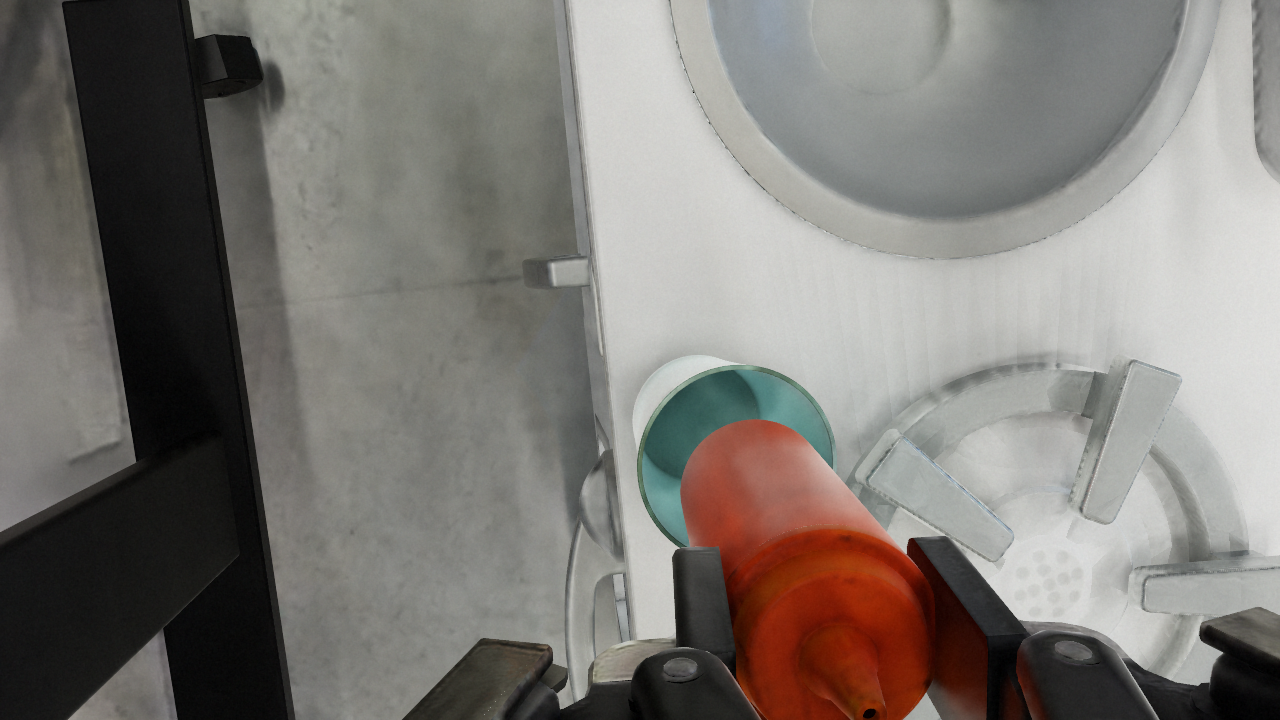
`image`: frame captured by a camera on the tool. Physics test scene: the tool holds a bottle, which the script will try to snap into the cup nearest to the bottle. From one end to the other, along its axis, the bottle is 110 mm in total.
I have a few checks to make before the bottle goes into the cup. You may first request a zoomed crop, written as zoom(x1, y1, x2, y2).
zoom(480, 210, 960, 690)
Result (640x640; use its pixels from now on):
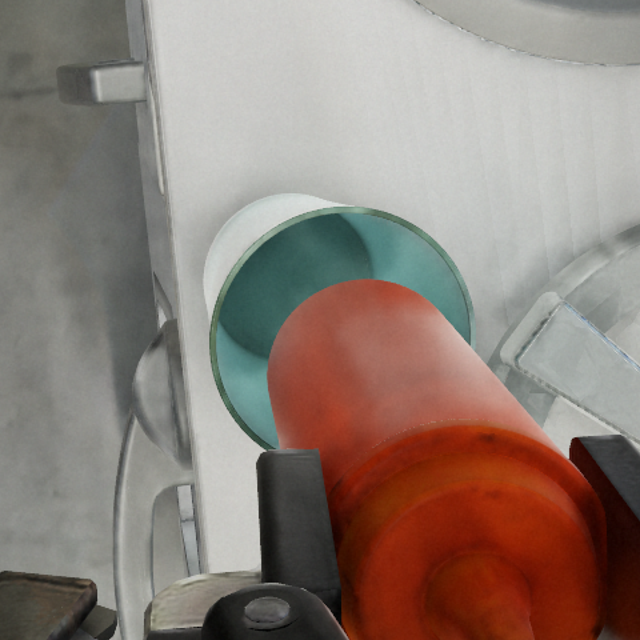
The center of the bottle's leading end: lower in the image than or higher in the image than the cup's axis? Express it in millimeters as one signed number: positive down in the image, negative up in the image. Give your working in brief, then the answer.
Leading end at (364, 373), cup at (344, 341)
Gap along the axis ≈ 1.2 mm
Pushed straight in, it lands at (362, 372)
Its miss has a component of 31.3 px down in the image
Scale that way ≈ 5.61 px/mm
Offset = 31.3 / 5.61 = 5.6 mm
So: 5.6
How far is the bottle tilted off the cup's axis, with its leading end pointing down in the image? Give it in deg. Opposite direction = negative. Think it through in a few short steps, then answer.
Leading end at (364, 373)
50 mm back along its center line: (412, 471)
If it were straight, that would be at (434, 457)
The difference has a component of 13.6 px down in the image
At about 7.05 px/mm, that's 13.6 / 7.05 = 1.9 mm
Its back end leans asin(1.9 / 50) = 2° that way, so its leading end points up in the image
So: -2
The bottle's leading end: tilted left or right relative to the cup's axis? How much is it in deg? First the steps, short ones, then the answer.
Leading end at (364, 373)
50 mm back along its center line: (412, 471)
If it were straight, that would be at (434, 457)
The difference has a component of 21.6 px left
At about 7.12 px/mm, that's 21.6 / 7.12 = 3.0 mm
Its back end leans asin(3.0 / 50) = 3° that way, so its leading end points right
So: 3° right
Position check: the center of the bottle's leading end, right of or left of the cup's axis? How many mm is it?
3.3 mm right
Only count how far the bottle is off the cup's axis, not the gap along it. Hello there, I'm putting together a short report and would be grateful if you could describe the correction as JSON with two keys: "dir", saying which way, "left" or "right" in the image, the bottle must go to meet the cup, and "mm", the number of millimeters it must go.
{"dir": "left", "mm": 3.3}
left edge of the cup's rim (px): (215, 343)
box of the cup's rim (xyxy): [216, 213, 470, 465]
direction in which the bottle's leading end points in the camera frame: [-0.03, -0.15, 0.99]
